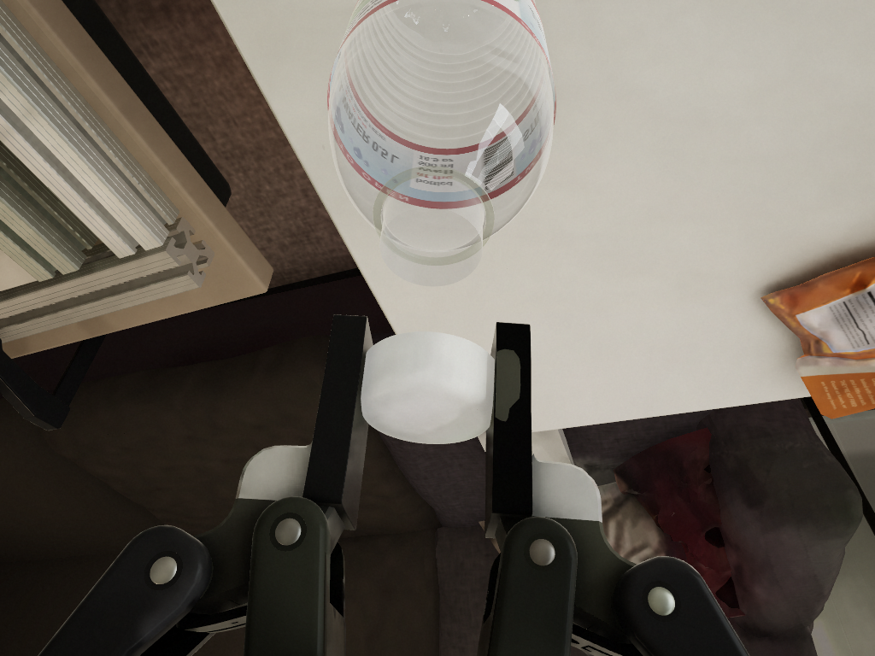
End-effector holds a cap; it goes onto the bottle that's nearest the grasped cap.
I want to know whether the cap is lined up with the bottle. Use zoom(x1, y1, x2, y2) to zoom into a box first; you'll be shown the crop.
zoom(290, 130, 670, 510)
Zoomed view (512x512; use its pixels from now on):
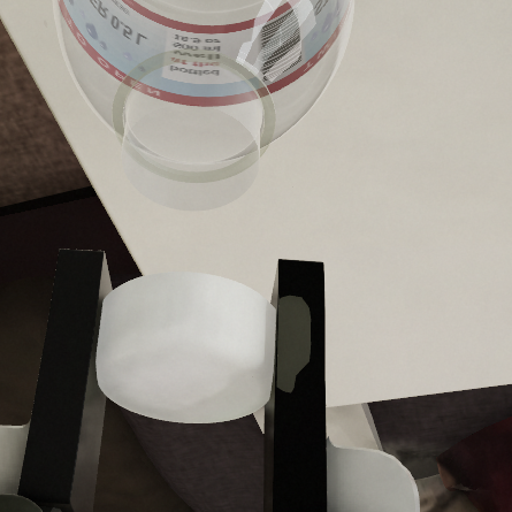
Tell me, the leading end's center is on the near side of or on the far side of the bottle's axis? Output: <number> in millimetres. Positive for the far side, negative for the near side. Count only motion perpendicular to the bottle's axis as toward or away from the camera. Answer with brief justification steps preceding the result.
Leading end at (189,321), bottle at (190,161)
Gap along the axis ≈ 21.6 mm
Pushed straight on, it lands at (196,223)
Its miss has a component of 61.5 px to the far side
Scale that way ≈ 4.39 px/mm
Offset = 61.5 / 4.39 = 14.0 mm
=> 14.0
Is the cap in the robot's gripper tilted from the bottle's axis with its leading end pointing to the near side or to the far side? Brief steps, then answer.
If it were straight, the cap would be seen about 52° from end-on
It's seen about 59° from end-on
Its tail end leans 59 - 52 = 7° to the far side, so its leading end points to the near side
=> Near side
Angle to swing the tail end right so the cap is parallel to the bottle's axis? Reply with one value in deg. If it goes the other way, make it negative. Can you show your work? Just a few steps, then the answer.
Leading end at (189,321)
10 mm back along its center line: (185,379)
If it were straight, that would be at (186,374)
The difference has a component of 1.0 px left
At about 6.74 px/mm, that's 1.0 / 6.74 = 0.1 mm
Its tail end leans asin(0.1 / 10) = 1° that way, so its leading end points right
=> 1
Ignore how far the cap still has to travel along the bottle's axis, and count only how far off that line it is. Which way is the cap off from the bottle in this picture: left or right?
right
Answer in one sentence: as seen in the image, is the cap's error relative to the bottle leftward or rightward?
Its error is rightward.
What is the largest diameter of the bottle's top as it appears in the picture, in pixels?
140
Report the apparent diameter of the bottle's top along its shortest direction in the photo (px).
106
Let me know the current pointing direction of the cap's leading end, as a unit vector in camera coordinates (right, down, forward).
[0.07, -0.82, 0.57]
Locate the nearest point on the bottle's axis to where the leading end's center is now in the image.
(182,260)
